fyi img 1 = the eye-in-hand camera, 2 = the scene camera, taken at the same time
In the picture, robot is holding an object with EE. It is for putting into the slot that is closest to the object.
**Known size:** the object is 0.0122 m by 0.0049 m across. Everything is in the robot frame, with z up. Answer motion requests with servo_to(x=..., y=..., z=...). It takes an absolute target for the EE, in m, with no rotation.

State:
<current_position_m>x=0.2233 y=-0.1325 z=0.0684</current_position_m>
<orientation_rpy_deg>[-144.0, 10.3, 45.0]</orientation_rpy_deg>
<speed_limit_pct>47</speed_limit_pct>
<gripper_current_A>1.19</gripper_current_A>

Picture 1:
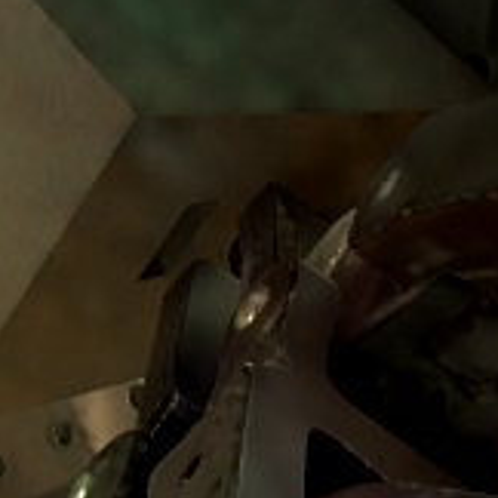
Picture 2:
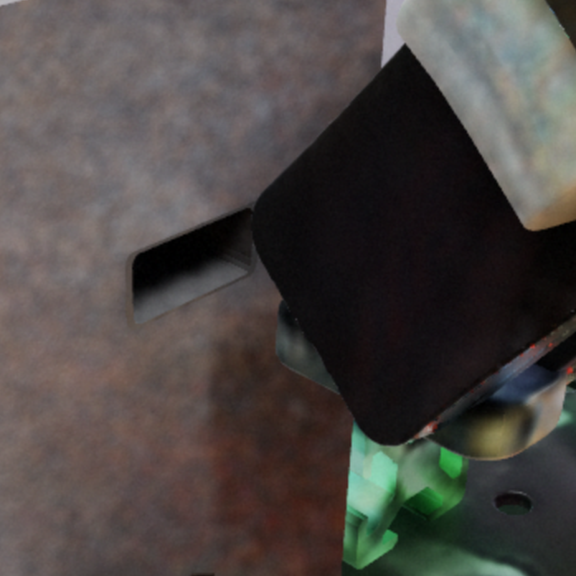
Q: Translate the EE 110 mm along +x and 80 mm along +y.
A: servo_to(x=0.3333, y=-0.0525, z=0.0684)
